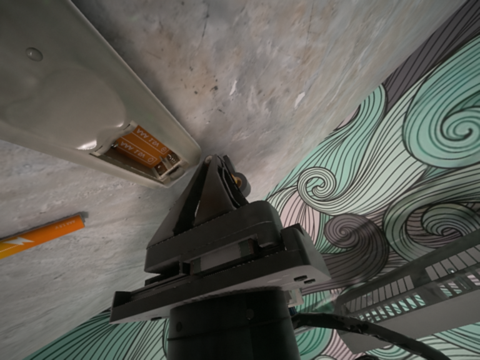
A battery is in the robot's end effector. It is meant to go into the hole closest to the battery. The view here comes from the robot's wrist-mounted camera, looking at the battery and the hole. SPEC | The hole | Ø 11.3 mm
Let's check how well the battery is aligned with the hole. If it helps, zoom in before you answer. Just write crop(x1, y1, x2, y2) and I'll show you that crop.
crop(190, 140, 290, 240)
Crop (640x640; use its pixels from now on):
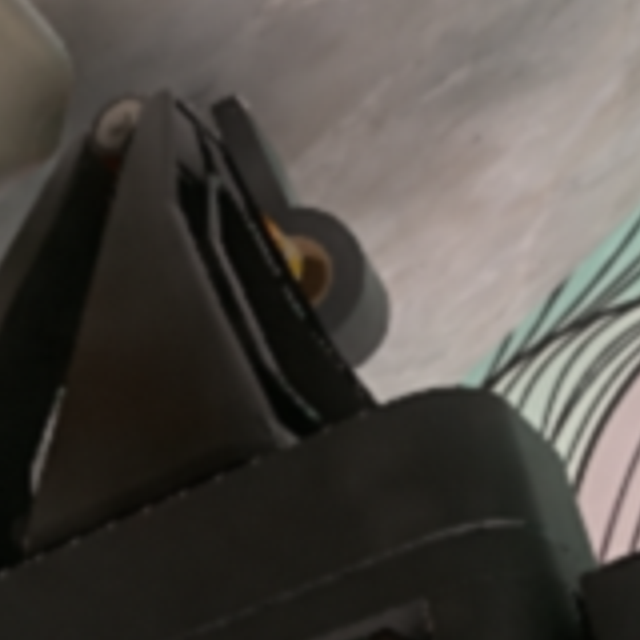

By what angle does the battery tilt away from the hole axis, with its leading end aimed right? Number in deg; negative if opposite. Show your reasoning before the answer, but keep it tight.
Leading end at (274, 273)
30 mm back along its center line: (173, 175)
If it were straight, that would be at (225, 221)
The difference has a component of 57.0 px left
At about 7.13 px/mm, that's 57.0 / 7.13 = 8.0 mm
Its rear end leans asin(8.0 / 30) = 15° that way, so its leading end points right
So: 15

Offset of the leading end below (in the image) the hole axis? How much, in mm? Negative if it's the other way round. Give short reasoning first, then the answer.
Leading end at (274, 273), hole at (293, 274)
Gap along the axis ≈ 7.0 mm
Pushed straight in, it lands at (283, 283)
Its miss has a component of 8.5 px toward the bottom of the picture
Scale that way ≈ 5.97 px/mm
Offset = 8.5 / 5.97 = 1.4 mm
So: 1.4

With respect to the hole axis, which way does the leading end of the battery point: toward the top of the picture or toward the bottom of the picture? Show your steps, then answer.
Leading end at (274, 273)
30 mm back along its center line: (173, 175)
If it were straight, that would be at (225, 221)
The difference has a component of 53.6 px toward the top of the picture
At about 7.06 px/mm, that's 53.6 / 7.06 = 7.6 mm
Its rear end leans asin(7.6 / 30) = 15° that way, so its leading end points toward the bottom of the picture
So: Down

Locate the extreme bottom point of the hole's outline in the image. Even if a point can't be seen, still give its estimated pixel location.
(293, 308)

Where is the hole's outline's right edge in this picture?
(327, 273)

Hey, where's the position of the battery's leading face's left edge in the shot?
(245, 279)

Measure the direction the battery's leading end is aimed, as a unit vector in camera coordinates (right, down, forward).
[0.43, 0.46, 0.78]

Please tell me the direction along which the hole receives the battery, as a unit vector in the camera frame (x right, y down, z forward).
[0.18, 0.24, 0.95]

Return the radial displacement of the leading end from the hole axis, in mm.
2.1
